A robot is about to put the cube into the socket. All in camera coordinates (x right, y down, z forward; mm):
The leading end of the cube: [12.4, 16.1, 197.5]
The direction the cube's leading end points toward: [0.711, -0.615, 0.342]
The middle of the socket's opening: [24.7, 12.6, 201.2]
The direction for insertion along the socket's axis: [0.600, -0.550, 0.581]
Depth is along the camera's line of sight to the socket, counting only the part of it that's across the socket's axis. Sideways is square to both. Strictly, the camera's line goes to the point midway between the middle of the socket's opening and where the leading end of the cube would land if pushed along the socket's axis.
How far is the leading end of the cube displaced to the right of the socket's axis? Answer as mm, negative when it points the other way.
-6.2

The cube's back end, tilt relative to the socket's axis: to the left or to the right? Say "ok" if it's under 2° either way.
Left

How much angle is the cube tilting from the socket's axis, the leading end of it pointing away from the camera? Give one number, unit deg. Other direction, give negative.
-15
